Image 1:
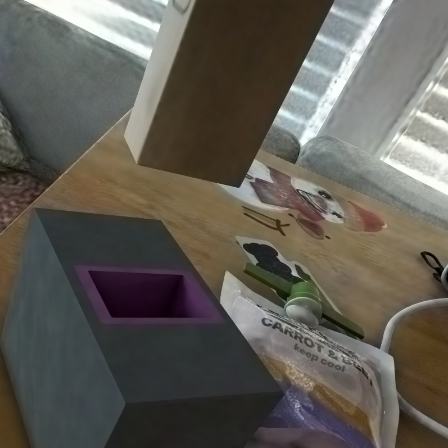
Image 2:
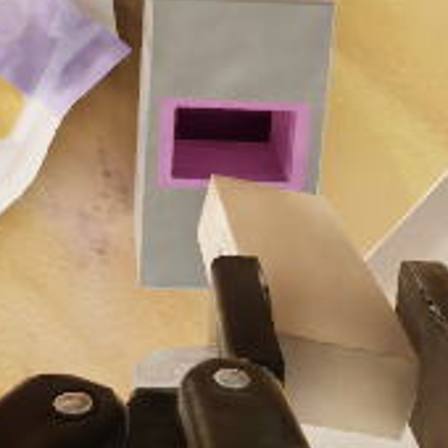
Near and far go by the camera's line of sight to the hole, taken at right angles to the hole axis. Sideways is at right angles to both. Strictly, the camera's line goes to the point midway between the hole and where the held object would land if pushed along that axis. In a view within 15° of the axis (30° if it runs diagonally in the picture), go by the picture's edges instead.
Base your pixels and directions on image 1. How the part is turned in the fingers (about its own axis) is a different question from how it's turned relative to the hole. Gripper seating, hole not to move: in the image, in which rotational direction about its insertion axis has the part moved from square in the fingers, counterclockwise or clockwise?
Clockwise
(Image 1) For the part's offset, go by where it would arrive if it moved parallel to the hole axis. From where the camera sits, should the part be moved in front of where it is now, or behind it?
in front
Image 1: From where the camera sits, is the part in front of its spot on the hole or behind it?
behind
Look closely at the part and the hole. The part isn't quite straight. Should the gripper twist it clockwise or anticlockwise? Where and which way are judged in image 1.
anticlockwise
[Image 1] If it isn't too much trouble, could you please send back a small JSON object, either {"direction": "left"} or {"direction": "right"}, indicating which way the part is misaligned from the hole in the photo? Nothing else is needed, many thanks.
{"direction": "left"}
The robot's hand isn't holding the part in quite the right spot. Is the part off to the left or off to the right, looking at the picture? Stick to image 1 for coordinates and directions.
It's off to the left.
